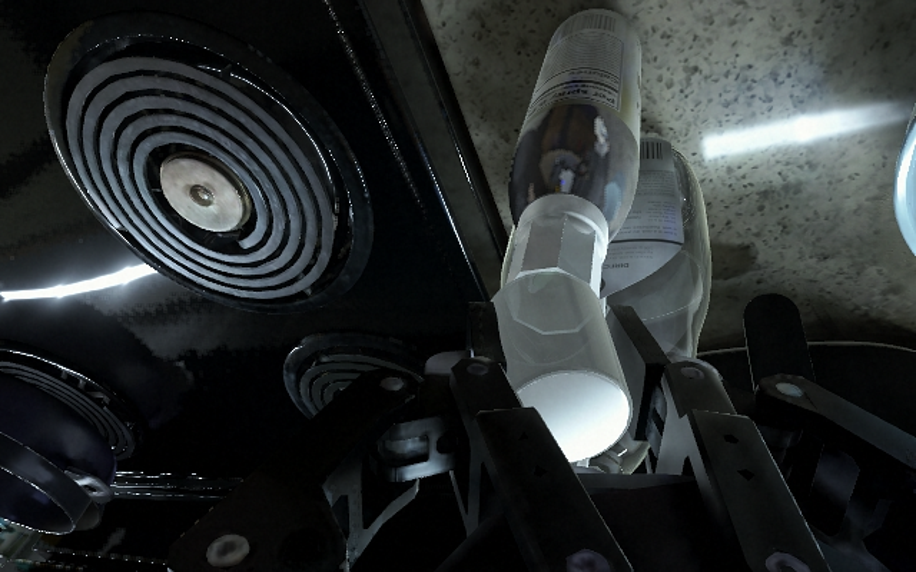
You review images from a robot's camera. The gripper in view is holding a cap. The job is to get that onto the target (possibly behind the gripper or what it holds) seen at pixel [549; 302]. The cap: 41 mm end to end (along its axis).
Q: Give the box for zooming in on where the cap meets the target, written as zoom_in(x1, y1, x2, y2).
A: zoom_in(430, 160, 710, 440)
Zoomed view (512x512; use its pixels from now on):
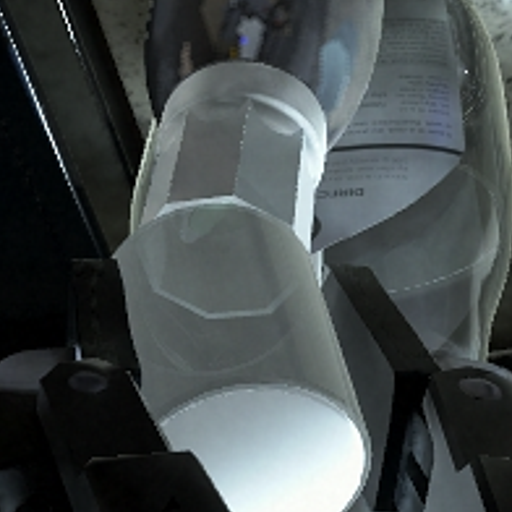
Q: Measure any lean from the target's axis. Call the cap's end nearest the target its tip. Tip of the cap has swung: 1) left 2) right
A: 1
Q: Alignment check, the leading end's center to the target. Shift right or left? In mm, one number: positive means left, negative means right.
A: -1.1
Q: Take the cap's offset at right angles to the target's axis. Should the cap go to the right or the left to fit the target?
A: It should go to the right.
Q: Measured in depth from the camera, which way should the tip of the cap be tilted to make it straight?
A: Toward the camera
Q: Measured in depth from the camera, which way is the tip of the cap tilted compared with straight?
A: Away from the camera
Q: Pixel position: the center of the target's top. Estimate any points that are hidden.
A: (219, 260)
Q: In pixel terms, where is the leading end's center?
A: (206, 294)
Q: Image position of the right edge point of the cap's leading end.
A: (312, 298)
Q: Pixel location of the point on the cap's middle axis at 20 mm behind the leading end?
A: (225, 373)
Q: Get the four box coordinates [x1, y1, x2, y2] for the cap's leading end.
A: [99, 203, 314, 376]
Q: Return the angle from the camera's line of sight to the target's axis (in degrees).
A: 44
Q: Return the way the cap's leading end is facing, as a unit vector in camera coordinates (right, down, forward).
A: [-0.02, -0.55, 0.84]
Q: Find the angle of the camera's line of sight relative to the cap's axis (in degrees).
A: 38
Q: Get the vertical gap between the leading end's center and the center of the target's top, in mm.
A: 10.0
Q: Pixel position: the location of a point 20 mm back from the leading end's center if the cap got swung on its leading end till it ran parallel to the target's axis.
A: (190, 386)
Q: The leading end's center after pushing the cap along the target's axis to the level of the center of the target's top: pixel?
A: (214, 253)
